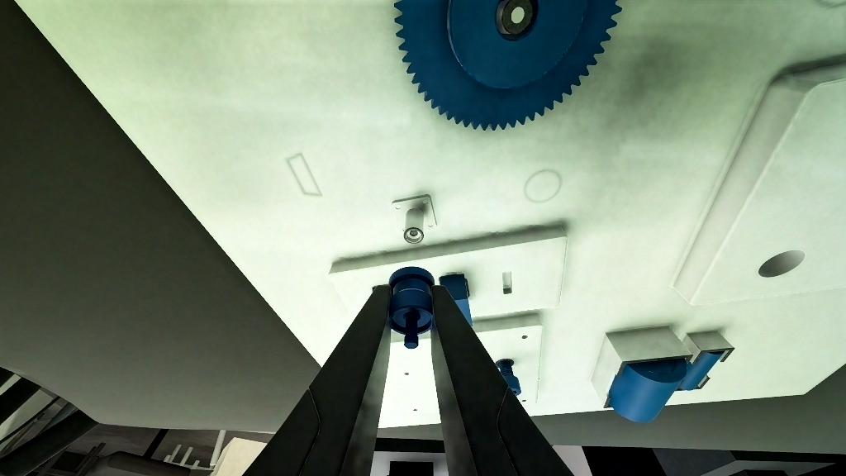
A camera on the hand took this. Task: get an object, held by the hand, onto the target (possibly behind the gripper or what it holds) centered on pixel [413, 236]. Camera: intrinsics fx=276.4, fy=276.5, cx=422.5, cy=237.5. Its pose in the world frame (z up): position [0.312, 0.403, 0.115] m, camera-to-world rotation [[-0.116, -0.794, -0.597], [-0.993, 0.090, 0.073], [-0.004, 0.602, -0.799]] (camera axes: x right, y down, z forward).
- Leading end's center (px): (411,281)
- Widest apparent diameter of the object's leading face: 46 px
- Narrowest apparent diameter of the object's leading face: 32 px
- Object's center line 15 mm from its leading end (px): (411,321)
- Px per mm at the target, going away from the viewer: 1.9
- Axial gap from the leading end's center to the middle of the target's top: 29 mm
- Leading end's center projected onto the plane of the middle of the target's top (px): (414,229)
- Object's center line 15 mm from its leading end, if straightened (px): (409,321)
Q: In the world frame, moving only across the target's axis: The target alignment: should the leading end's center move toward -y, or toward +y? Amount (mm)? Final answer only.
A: 1 mm +y
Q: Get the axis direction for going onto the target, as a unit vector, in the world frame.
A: [0.00, 0.00, -1.00]
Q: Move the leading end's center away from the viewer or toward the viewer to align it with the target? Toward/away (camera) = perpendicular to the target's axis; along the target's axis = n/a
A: Away
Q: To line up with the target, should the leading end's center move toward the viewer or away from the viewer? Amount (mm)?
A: 3 mm away
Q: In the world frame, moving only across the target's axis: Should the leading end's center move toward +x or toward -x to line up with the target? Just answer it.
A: -x
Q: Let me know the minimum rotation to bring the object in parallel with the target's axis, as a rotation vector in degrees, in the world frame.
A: [-1, 1, 0]
